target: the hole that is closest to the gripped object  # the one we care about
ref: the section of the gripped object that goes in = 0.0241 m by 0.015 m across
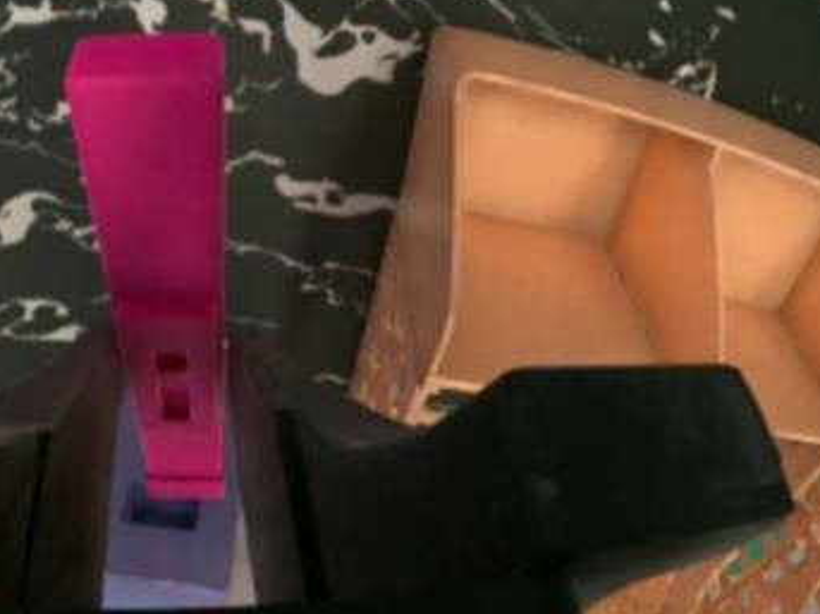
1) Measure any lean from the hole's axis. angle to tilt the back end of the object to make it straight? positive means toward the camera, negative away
-13°

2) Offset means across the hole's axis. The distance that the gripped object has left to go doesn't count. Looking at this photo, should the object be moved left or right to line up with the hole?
It should be moved left.

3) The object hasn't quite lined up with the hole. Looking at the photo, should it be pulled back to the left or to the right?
It should be pulled back to the left.

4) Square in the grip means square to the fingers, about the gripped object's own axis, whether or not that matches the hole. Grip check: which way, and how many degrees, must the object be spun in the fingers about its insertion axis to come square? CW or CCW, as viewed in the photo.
CCW 4°

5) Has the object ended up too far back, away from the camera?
No

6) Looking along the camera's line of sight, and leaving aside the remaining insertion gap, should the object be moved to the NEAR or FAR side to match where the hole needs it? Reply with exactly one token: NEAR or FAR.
FAR

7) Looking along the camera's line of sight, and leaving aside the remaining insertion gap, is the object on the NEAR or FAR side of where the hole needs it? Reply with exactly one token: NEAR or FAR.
NEAR

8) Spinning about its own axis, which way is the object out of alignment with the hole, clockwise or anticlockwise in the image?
It's out anticlockwise.

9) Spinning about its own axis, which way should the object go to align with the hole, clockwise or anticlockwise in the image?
It should go clockwise.
